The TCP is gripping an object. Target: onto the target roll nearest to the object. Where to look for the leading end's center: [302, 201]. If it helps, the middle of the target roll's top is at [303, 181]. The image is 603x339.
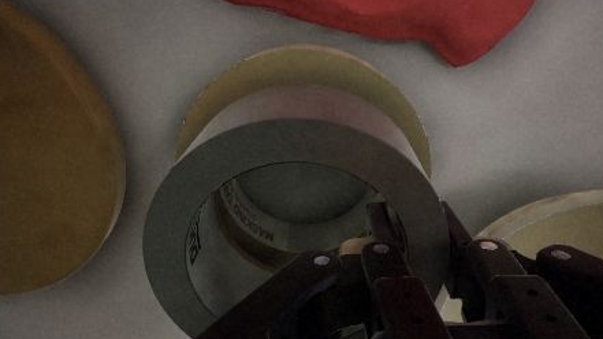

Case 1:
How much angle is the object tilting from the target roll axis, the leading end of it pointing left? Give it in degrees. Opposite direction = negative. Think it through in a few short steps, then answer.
Leading end at [302, 201]
30 mm back along its center line: [300, 237]
If it were straight, that would be at [299, 237]
The difference has a component of 1.1 px right
At about 2.67 px/mm, that's 1.1 / 2.67 = 0.4 mm
Its rear end leans asin(0.4 / 30) = 1° that way, so its leading end points left
Answer: 1
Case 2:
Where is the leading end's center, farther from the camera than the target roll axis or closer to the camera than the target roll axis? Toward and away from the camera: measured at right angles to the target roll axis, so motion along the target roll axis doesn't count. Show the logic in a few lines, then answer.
Leading end at [302, 201], target roll at [303, 181]
Gap along the axis ≈ 5.8 mm
Pushed straight on, it lands at [302, 195]
Its miss has a component of 13.4 px farther from the camera
Scale that way ≈ 2.01 px/mm
Offset = 13.4 / 2.01 = 6.7 mm
Answer: Farther
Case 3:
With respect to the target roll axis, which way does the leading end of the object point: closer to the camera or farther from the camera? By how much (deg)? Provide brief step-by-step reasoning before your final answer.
Leading end at [302, 201]
30 mm back along its center line: [300, 237]
If it were straight, that would be at [299, 237]
The difference has a component of 0.0 px closer to the camera
At about 2.28 px/mm, that's 0.0 / 2.28 = 0.0 mm
Its rear end leans asin(0.0 / 30) = 0° that way
Answer: 0°
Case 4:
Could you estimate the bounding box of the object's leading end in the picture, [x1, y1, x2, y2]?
[183, 82, 420, 294]
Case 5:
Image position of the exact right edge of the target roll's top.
[430, 193]
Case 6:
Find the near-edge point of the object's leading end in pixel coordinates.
[313, 82]
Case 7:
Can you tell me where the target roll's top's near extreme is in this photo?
[315, 48]
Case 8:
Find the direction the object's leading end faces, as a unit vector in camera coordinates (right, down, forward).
[0.00, -0.42, 0.91]
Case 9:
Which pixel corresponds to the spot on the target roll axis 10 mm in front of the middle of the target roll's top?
[302, 191]
